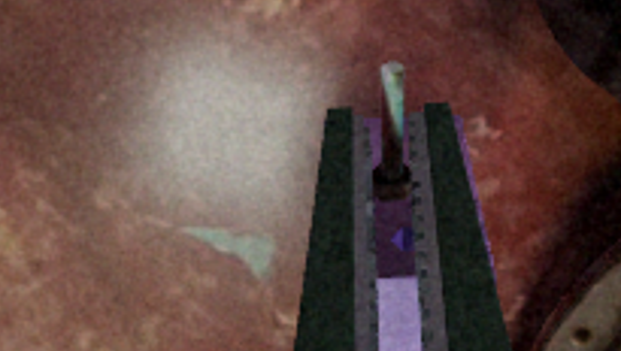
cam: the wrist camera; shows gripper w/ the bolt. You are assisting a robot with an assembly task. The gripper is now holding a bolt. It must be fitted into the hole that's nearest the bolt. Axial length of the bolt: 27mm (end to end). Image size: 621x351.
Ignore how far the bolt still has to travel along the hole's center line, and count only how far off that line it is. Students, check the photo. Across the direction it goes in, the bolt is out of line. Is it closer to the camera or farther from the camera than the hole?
Closer

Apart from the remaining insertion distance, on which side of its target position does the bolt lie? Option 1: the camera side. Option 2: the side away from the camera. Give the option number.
1

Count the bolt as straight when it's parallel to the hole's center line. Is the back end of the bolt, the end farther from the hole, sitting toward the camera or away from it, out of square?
Toward the camera

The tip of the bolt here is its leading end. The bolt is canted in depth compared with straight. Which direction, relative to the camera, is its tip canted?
Away from the camera
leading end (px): (391, 190)
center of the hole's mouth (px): (415, 238)
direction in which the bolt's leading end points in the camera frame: [0.00, 0.84, 0.55]
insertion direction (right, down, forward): [0.00, 0.88, 0.47]
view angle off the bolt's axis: 54 degrees
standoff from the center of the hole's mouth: 15.1 mm
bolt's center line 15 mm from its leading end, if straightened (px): (390, 120)
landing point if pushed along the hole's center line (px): (393, 255)
